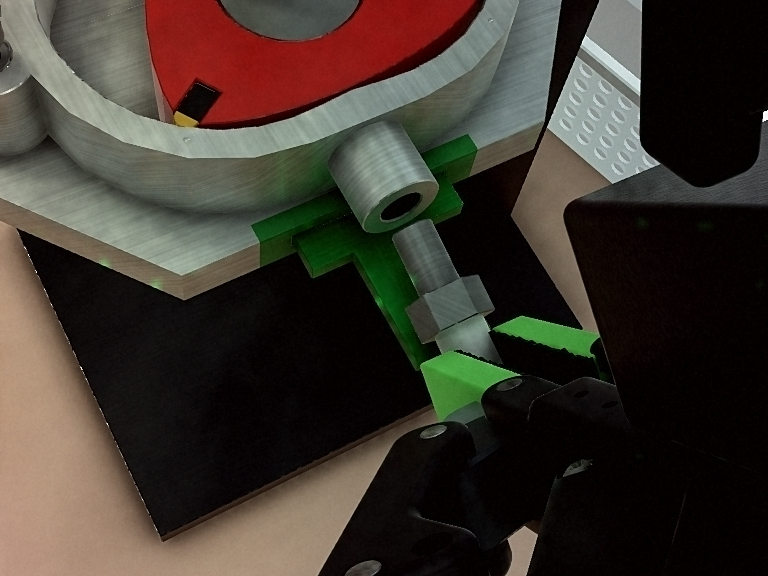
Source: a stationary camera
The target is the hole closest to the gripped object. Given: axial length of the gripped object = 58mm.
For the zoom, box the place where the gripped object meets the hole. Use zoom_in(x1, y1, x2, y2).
zoom_in(270, 130, 520, 380)
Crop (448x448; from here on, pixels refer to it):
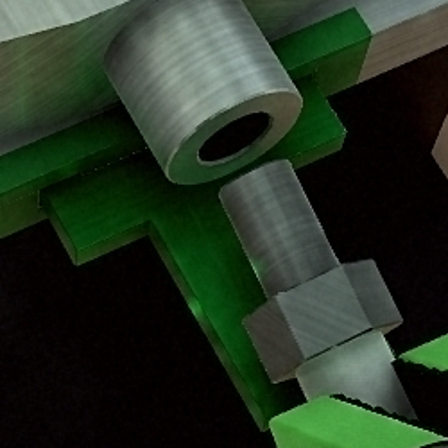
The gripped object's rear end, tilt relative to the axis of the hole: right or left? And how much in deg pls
Left, 5 degrees
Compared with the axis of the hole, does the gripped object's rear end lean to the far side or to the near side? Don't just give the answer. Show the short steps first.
If it were straight, the gripped object would be seen about 70° from end-on
It's seen about 79° from end-on
Its rear end leans 79 - 70 = 9° to the far side, so its leading end points to the near side
So: Far side
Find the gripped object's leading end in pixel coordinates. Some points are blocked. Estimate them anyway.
(252, 175)
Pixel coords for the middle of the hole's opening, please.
(234, 138)
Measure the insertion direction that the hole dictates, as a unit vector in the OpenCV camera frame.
[-0.47, -0.83, 0.31]
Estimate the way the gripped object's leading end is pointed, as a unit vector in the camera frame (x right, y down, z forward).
[-0.42, -0.89, 0.15]
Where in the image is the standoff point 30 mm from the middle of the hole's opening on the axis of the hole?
(351, 334)
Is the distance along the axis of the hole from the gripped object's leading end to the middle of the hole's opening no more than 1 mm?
No
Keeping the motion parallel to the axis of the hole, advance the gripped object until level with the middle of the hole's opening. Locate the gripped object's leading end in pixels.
(231, 140)
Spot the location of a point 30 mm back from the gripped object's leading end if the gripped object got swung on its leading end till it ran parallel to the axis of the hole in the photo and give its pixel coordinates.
(370, 374)
